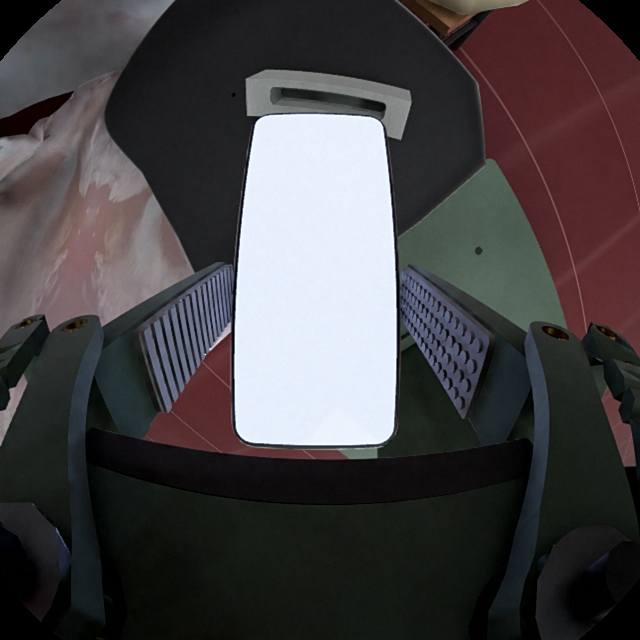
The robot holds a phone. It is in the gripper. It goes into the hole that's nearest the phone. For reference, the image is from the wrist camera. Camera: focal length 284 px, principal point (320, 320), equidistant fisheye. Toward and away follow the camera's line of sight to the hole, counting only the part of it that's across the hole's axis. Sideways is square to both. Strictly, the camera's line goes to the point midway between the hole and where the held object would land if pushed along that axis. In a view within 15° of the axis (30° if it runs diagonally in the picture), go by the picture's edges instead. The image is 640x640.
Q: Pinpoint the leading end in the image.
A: (319, 116)

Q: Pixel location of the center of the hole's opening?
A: (326, 101)

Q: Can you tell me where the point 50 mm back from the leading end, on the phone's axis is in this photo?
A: (317, 191)

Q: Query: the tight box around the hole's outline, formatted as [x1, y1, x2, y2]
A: [270, 86, 387, 121]

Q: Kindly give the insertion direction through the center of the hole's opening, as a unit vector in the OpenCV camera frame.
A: [0.22, -0.84, 0.50]

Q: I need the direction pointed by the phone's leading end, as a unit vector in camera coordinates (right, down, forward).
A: [0.01, -1.00, 0.07]

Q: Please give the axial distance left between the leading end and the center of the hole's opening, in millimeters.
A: 33.0 mm

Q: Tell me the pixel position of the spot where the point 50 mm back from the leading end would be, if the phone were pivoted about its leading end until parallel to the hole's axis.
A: (290, 152)

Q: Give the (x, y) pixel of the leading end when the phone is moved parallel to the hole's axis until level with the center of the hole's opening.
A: (331, 101)

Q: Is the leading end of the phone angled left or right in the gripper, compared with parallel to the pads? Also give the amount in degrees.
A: 0 deg

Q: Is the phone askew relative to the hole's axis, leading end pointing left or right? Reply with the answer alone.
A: left

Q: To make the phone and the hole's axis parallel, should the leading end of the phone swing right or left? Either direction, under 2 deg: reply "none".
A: right

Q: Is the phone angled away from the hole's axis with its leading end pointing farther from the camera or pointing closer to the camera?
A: closer

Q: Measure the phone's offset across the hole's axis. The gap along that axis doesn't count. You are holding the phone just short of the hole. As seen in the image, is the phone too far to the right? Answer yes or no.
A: Yes
